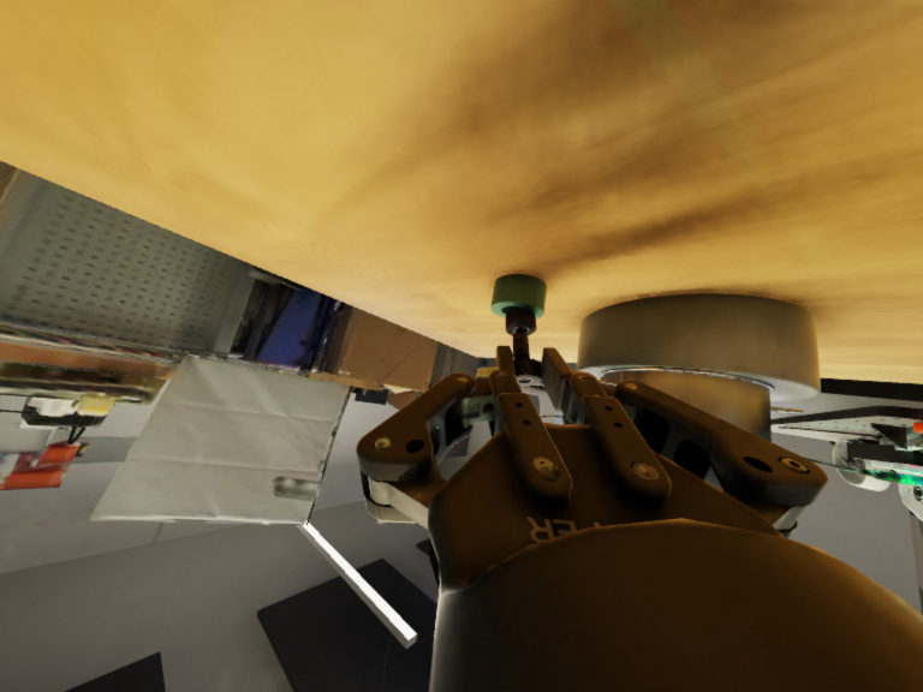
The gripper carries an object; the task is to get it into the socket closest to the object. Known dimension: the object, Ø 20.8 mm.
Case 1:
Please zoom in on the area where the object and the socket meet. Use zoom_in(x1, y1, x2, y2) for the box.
zoom_in(450, 290, 580, 420)
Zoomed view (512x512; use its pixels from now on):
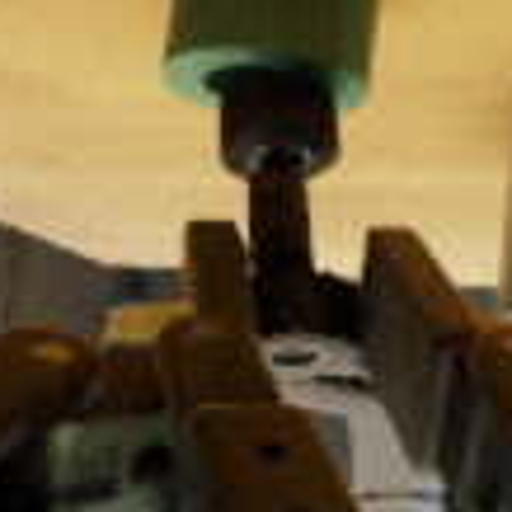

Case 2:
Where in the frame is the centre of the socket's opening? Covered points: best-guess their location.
[261, 88]

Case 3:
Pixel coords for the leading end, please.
[276, 104]

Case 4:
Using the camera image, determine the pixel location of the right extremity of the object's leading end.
[335, 103]

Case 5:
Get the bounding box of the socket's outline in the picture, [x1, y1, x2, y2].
[202, 65, 322, 108]

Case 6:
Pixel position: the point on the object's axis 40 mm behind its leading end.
[290, 308]

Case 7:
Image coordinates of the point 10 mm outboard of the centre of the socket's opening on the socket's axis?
[254, 139]

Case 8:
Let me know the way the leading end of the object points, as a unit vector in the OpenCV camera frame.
[0.05, -0.88, 0.48]

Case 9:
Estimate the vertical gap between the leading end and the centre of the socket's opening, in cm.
0.36 cm

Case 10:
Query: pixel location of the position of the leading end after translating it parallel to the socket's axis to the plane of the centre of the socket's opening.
[278, 86]

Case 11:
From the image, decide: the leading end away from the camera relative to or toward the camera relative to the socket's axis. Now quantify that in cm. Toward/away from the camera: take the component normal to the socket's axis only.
Can't tell exactly from this view: somewhere between 0.60 cm toward and 0.50 cm away. A closer look or another angle would help.

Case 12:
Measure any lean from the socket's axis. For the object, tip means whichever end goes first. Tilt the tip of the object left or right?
Right

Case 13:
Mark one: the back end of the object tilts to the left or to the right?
right

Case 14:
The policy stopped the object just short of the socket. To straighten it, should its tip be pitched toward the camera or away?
Its tip should be pitched toward the camera.

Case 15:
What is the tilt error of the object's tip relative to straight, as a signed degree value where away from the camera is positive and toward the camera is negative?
+16°

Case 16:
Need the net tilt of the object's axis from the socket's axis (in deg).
19°
